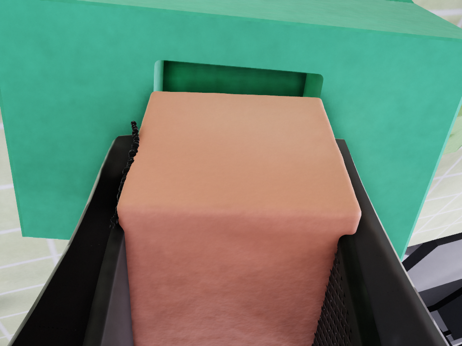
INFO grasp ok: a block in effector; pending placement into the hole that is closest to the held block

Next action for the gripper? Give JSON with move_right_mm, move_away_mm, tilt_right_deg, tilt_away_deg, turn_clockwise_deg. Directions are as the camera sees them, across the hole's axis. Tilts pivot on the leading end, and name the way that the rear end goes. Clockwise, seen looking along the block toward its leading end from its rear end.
{"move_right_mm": -0.2, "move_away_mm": -2.1, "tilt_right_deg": 0, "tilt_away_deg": -6, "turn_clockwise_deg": 3}
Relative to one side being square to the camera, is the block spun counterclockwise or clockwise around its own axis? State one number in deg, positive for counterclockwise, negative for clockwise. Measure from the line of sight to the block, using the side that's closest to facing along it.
-3
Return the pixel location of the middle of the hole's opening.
(231, 144)
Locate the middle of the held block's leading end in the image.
(232, 165)
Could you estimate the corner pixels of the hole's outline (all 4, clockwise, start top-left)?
(152, 58), (325, 74), (295, 215), (150, 204)
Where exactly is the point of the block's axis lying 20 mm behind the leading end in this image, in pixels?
(232, 228)
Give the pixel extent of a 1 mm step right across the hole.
4.4
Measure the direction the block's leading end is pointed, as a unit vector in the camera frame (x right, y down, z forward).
[0.00, -0.59, 0.81]
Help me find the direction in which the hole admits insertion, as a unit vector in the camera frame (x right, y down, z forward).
[-0.01, -0.51, 0.86]
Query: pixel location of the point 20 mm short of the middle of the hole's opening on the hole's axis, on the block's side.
(231, 192)
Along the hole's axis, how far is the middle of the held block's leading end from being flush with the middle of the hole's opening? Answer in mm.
6.2 mm
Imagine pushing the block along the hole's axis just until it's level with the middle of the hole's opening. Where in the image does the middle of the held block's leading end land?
(231, 152)
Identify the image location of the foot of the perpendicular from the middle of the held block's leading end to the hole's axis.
(231, 157)
